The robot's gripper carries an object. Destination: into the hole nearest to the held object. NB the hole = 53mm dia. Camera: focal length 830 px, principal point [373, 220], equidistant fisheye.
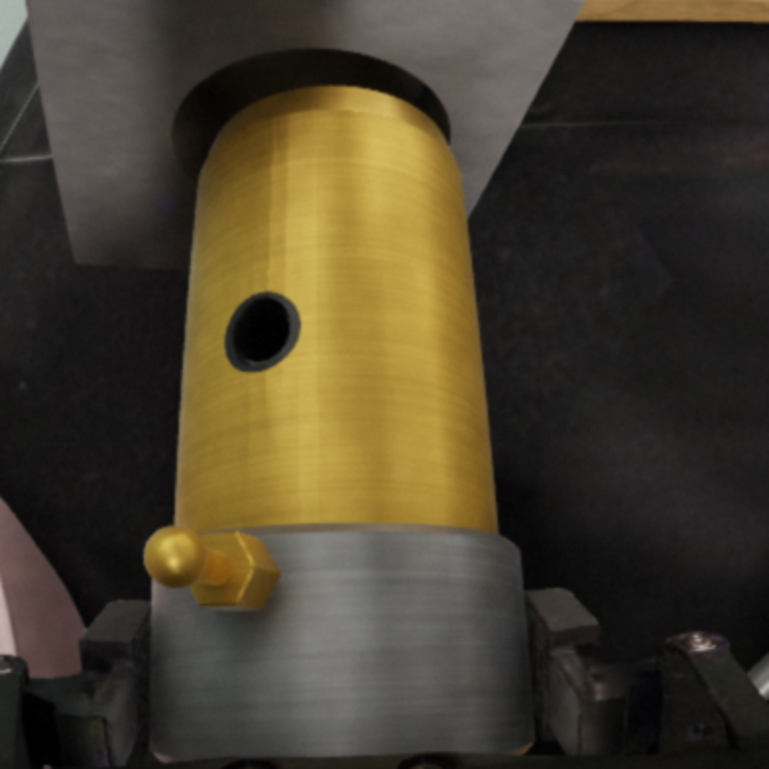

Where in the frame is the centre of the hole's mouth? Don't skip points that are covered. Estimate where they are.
[311, 144]

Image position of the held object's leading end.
[330, 164]

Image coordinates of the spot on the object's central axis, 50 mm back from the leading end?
[333, 410]

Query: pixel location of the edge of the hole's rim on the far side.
[313, 218]

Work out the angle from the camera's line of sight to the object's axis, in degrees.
53°

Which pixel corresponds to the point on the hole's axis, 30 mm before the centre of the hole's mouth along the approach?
[312, 285]

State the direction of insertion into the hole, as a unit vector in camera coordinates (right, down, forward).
[-0.05, -0.85, 0.52]

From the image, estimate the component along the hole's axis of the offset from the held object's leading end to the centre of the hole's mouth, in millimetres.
1 mm

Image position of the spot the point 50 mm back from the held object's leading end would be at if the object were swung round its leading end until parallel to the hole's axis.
[337, 411]

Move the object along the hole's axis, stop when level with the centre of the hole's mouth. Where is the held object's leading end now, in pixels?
[329, 160]

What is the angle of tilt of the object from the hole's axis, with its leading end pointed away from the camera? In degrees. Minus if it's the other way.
1

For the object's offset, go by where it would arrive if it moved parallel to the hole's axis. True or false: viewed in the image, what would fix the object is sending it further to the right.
False

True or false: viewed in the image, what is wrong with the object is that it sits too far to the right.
True

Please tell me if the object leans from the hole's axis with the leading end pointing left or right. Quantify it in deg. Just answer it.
right, 1°

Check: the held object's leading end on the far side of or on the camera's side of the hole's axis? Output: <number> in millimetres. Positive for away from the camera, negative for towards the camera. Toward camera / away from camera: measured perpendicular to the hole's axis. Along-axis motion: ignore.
5

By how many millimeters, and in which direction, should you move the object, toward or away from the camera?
5 mm toward the camera

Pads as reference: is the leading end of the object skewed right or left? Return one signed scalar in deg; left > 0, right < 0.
0
